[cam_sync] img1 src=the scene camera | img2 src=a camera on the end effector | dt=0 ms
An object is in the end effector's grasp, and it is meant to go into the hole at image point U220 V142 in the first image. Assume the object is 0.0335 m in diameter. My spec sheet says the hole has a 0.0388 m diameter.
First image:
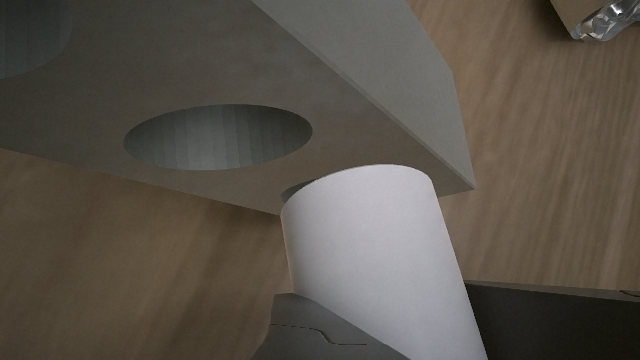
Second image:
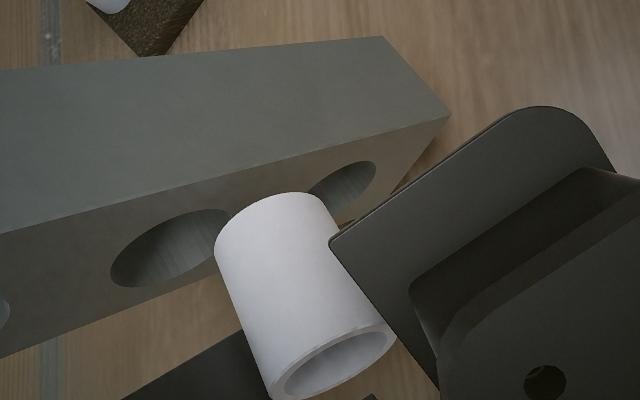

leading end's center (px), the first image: (356, 203)
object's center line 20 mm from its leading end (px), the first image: (377, 291)
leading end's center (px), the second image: (271, 233)
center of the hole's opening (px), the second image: (176, 249)
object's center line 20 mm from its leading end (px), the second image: (300, 292)
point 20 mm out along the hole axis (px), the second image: (205, 306)
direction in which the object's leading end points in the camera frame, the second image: [-0.43, -0.71, 0.56]
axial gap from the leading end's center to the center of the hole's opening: 15.2 mm
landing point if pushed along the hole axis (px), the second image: (246, 192)
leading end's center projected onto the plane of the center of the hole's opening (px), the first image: (346, 138)
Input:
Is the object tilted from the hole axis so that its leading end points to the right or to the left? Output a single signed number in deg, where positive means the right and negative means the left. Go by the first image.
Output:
-3
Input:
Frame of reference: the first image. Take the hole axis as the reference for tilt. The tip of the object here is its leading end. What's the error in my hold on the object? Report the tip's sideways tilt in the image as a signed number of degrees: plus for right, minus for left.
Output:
-3°
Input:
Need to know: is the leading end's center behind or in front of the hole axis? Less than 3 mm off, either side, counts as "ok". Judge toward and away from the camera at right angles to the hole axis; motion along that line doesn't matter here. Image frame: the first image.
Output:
behind
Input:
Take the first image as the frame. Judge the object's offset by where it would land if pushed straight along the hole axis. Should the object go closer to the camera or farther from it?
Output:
Closer
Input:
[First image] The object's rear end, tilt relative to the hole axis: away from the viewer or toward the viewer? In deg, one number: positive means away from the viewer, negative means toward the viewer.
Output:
-13
